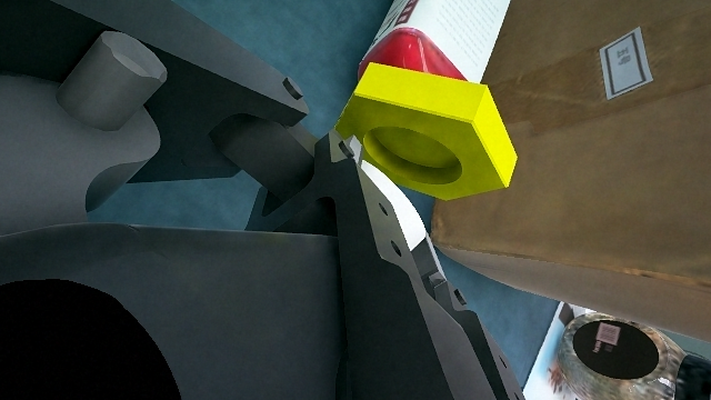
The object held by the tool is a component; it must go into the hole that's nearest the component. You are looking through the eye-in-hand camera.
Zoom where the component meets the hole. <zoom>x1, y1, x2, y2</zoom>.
<zoom>300, 70, 510, 280</zoom>
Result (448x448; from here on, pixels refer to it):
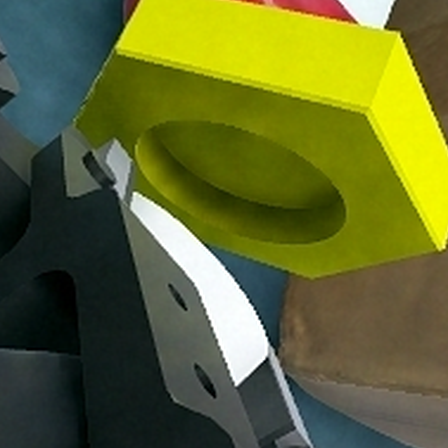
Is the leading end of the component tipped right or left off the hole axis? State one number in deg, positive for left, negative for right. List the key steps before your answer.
Leading end at (182, 277)
10 mm back along its center line: (142, 313)
If it were straight, that would be at (161, 326)
The difference has a component of 22.0 px left
At about 5.58 px/mm, that's 22.0 / 5.58 = 3.9 mm
Its tail end leans asin(3.9 / 10) = 23° that way, so its leading end points right
Answer: -23
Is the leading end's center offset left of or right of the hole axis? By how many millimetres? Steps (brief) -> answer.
Leading end at (182, 277), hole at (234, 189)
Gap along the axis ≈ 20.6 mm
Pushed straight in, it lands at (223, 182)
Its miss has a component of 13.3 px left
Scale that way ≈ 5.23 px/mm
Offset = 13.3 / 5.23 = 2.5 mm
Answer: Left, 2.5 mm
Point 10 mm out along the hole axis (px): (215, 234)
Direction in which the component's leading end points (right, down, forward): [0.73, -0.65, 0.20]
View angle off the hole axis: 64°
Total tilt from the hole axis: 23°
